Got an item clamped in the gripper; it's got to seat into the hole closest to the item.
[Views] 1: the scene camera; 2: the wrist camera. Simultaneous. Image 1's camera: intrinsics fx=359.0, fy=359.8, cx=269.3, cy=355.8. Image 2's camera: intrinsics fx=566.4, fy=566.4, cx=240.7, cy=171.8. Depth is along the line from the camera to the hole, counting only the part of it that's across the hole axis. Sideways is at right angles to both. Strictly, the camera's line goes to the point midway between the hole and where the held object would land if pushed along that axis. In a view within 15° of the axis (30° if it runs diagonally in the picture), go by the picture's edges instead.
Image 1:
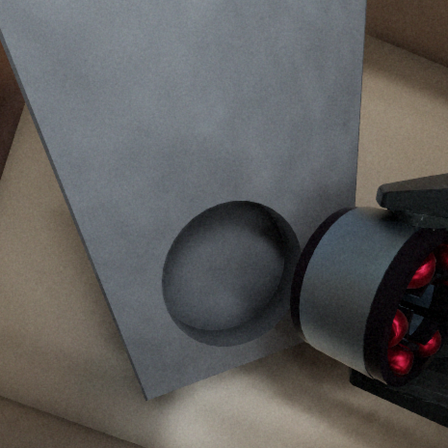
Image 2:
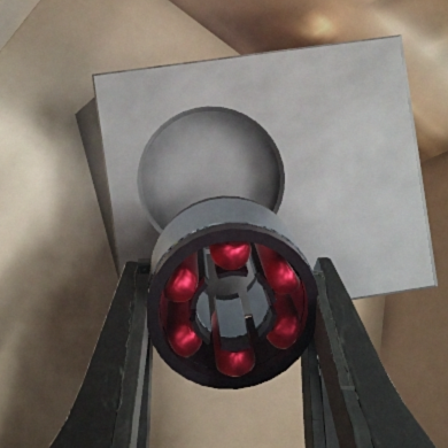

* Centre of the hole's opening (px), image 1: (238, 281)
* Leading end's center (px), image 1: (340, 281)
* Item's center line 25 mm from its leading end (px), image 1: (435, 313)
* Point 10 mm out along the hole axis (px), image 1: (253, 295)
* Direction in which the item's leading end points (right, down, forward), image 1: [-0.66, -0.40, 0.64]
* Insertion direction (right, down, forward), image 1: [-0.45, -0.51, 0.73]
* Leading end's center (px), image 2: (225, 265)
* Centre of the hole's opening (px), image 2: (211, 179)
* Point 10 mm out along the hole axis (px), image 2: (211, 179)
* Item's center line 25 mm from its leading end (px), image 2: (234, 314)
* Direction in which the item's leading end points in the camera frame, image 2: [-0.10, -0.23, 0.97]
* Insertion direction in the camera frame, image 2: [-0.06, 0.02, 1.00]
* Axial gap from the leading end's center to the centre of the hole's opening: 16.6 mm
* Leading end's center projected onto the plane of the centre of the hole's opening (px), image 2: (223, 256)
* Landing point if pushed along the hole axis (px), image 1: (305, 260)

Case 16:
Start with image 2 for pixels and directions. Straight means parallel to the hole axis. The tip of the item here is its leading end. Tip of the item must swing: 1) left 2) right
2

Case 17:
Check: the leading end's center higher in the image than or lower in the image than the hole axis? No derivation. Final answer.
Lower

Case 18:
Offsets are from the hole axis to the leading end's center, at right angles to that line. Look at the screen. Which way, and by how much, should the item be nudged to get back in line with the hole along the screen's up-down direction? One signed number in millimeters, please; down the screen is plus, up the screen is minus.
-20.7 mm

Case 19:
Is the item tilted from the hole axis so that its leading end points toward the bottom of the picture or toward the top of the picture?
Up

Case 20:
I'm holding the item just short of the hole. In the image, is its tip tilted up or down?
Up

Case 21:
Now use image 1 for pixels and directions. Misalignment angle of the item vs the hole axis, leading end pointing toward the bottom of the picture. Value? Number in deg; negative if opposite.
11

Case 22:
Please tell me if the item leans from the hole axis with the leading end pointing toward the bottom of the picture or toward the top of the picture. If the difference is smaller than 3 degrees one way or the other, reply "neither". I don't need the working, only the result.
Down
